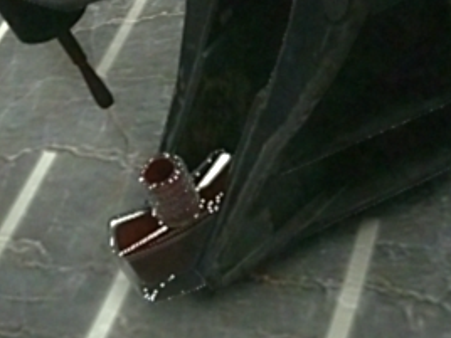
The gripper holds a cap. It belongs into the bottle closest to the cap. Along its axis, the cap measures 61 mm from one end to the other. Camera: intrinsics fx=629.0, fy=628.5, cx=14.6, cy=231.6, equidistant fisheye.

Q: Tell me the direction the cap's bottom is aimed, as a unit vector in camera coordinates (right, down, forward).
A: [0.50, 0.51, 0.69]
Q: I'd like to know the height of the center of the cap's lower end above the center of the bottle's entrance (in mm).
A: 22.8 mm
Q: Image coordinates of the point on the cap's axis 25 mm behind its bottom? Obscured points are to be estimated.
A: (50, 16)
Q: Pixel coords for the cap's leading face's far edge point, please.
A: (104, 99)
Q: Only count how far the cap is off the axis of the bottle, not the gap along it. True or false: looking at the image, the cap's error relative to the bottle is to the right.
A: False
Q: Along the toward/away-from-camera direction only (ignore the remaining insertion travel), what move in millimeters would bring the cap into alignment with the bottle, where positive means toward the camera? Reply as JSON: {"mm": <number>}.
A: {"mm": 2.2}
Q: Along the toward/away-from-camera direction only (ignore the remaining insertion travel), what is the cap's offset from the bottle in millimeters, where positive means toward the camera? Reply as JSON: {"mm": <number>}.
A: {"mm": -2.2}
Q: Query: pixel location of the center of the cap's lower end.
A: (107, 104)
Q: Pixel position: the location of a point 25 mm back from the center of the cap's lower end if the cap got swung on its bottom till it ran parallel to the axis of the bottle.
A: (52, 15)
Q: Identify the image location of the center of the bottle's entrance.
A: (159, 170)
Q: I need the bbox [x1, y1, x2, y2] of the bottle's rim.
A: [144, 157, 174, 183]
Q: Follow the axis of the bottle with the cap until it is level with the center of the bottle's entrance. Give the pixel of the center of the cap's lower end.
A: (145, 169)
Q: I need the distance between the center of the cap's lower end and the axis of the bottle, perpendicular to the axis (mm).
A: 3.5 mm
